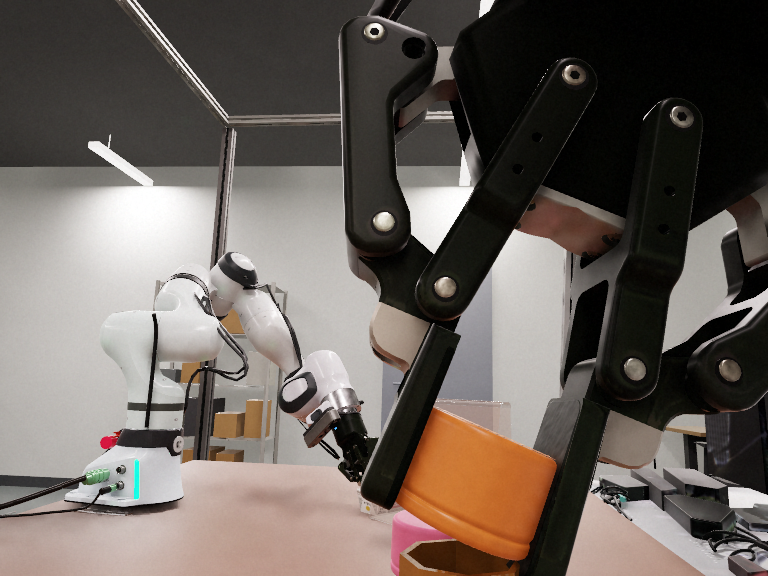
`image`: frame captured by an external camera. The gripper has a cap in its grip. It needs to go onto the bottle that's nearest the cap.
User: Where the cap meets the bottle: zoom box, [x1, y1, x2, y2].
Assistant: [340, 286, 630, 576]
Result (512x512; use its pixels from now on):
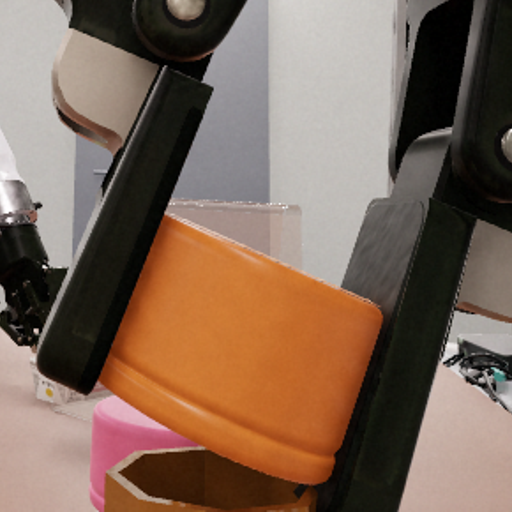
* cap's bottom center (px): [200, 419]
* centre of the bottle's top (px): [214, 476]
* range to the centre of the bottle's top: 12.6 cm
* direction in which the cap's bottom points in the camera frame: [-0.40, 0.90, -0.16]
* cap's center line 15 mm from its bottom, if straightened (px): [201, 289]
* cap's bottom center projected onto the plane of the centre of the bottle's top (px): [200, 477]
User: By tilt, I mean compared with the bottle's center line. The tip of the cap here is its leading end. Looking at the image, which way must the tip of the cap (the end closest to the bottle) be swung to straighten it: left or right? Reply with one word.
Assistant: right
